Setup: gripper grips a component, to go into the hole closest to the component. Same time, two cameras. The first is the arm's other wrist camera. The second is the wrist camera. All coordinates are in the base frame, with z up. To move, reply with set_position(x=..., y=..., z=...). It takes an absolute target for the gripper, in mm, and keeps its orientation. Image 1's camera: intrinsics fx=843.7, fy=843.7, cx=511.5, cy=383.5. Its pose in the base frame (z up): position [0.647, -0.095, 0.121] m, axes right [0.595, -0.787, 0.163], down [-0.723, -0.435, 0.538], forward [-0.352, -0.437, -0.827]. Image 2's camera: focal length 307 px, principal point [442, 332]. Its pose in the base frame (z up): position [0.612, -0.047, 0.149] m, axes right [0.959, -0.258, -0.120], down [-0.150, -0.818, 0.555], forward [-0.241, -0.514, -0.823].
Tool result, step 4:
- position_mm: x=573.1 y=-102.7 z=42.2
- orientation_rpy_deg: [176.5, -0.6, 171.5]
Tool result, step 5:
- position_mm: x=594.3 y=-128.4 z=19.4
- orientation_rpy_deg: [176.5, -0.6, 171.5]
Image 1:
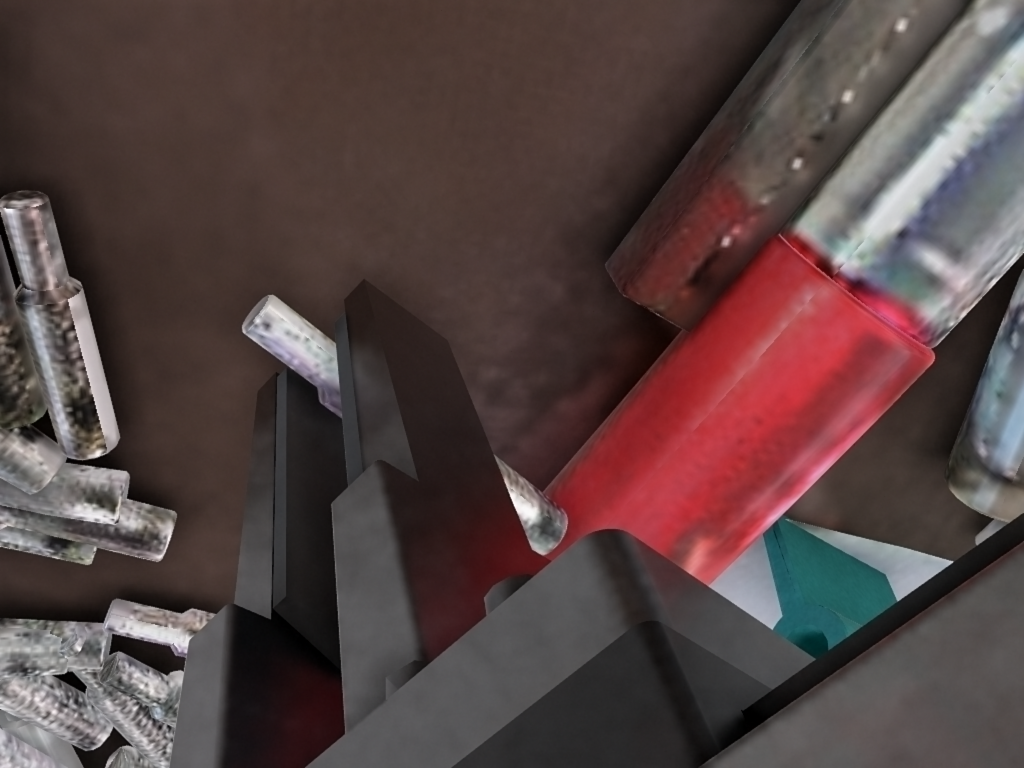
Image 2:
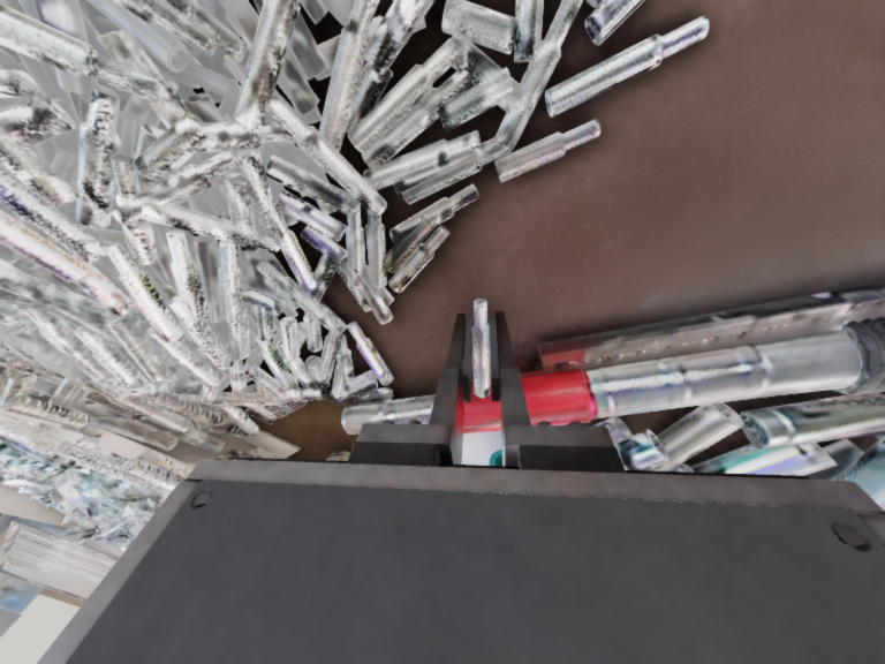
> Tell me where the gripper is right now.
x=594.3 y=-128.4 z=19.4

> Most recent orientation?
[176.5, -0.6, 171.5]

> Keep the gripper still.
set_position(x=594.3, y=-128.4, z=19.4)

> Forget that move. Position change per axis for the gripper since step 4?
x=21.2 y=-25.7 z=-22.8

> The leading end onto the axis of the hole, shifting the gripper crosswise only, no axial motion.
set_position(x=596.3, y=-128.4, z=22.3)
